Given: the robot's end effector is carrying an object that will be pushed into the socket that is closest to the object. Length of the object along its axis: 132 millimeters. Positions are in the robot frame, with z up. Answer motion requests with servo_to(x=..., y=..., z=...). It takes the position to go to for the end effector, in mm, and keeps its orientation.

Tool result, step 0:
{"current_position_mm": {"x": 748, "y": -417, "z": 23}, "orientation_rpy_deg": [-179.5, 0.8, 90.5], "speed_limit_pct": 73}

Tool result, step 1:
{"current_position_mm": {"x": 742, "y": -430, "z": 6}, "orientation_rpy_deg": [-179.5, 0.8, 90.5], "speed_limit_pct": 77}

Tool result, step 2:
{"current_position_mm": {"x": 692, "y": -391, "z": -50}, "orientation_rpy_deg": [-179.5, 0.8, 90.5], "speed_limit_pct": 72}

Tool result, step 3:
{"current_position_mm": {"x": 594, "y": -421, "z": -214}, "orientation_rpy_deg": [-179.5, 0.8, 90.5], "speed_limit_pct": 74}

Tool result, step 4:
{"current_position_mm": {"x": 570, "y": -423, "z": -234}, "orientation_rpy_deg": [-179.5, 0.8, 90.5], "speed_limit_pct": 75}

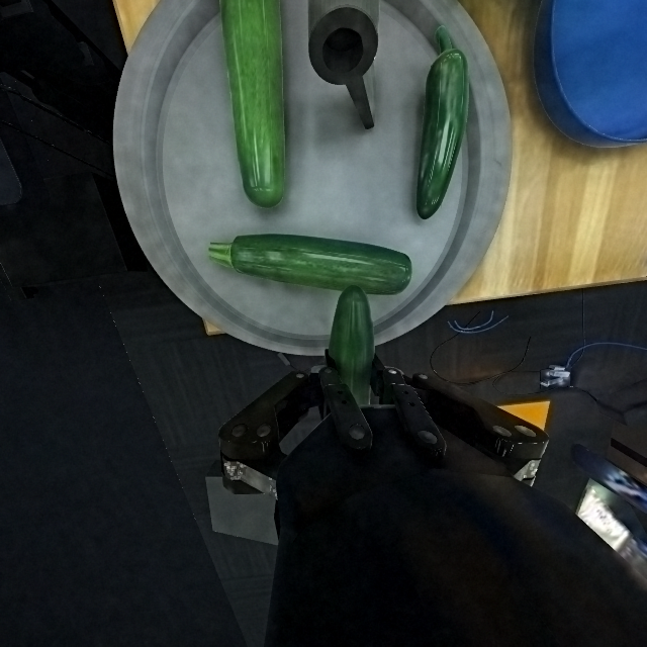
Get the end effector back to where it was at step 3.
servo_to(x=594, y=-421, z=-214)
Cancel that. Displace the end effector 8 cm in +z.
servo_to(x=570, y=-423, z=-154)
